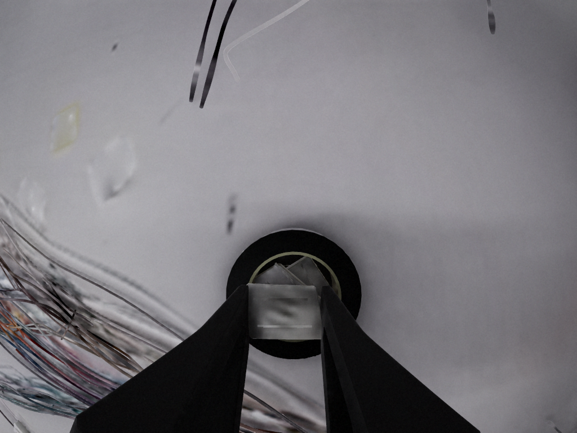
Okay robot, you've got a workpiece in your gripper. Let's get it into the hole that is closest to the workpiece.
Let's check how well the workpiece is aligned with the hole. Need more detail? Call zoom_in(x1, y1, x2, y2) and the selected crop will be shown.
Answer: zoom_in(200, 220, 370, 390)
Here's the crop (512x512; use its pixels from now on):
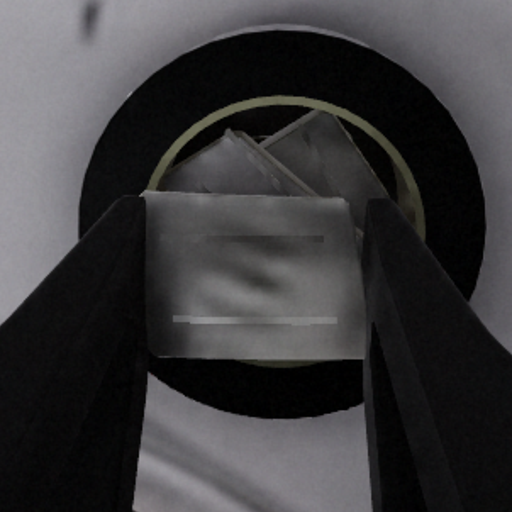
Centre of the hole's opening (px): (282, 237)
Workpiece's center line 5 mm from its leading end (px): (256, 274)
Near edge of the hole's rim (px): (288, 103)
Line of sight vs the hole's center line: 16 degrees
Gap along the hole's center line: 8 mm
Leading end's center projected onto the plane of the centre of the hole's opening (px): (259, 254)
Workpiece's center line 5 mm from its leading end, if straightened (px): (256, 283)
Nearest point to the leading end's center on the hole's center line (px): (282, 254)
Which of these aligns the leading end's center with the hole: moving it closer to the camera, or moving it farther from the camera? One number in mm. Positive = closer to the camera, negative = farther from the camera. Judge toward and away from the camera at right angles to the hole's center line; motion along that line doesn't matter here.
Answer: +3
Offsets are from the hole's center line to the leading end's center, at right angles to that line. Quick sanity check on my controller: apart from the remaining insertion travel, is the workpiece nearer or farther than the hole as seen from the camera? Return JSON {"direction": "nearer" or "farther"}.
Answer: {"direction": "farther"}
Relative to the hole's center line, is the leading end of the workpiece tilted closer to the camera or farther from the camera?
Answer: Farther
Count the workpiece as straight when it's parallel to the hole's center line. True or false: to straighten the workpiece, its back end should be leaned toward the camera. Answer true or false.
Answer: false
